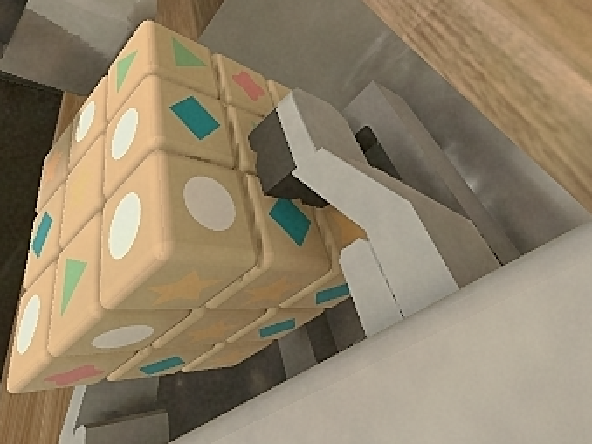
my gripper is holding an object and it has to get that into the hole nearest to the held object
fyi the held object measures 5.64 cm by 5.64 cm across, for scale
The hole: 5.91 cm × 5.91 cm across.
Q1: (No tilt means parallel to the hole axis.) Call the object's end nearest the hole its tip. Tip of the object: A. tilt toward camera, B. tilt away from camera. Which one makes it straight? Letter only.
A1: A

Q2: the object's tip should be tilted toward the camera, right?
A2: yes

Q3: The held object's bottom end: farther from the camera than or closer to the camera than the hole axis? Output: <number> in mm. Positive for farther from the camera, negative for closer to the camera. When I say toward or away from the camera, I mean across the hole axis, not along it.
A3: -2.8

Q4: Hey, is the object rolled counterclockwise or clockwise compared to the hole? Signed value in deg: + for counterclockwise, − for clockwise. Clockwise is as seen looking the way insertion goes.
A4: -3
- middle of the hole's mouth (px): (344, 235)
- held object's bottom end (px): (275, 223)
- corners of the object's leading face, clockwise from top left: (207, 193), (310, 97), (390, 274), (235, 366)
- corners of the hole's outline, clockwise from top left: (272, 212), (367, 122), (460, 274), (317, 366)
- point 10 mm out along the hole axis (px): (325, 231)
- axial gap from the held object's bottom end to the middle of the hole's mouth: 34.7 mm
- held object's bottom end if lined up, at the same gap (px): (269, 220)
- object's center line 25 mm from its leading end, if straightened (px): (203, 208)
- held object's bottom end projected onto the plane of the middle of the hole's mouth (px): (350, 239)
